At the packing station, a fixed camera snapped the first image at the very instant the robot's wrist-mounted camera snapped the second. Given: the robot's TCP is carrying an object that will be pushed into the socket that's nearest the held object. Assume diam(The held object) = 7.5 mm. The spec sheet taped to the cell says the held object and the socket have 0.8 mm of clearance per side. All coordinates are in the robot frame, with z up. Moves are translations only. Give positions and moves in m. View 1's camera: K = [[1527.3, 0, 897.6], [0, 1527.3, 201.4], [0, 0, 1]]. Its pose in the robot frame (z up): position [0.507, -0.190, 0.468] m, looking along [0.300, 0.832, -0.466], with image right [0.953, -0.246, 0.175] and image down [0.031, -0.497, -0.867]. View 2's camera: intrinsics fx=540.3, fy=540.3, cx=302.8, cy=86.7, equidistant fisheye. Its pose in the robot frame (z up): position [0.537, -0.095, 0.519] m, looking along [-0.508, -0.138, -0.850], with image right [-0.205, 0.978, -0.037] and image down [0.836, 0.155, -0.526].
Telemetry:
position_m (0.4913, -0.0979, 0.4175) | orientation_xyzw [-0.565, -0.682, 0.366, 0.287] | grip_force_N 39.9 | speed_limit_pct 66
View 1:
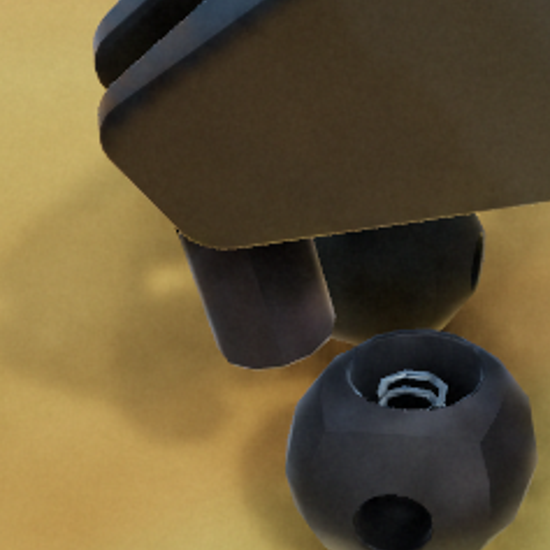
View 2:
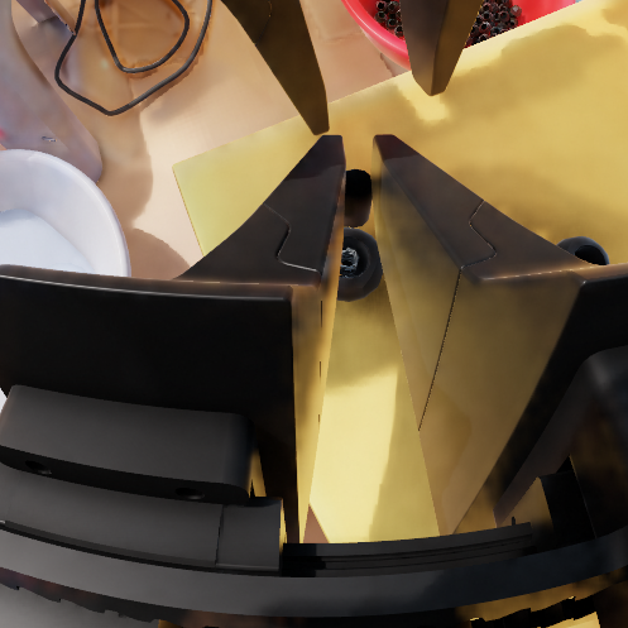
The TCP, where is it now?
(0.4913, -0.0979, 0.4175)
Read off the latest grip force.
39.9 N
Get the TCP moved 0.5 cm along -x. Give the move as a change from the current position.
(-0.0050, 0.0000, 0.0000)
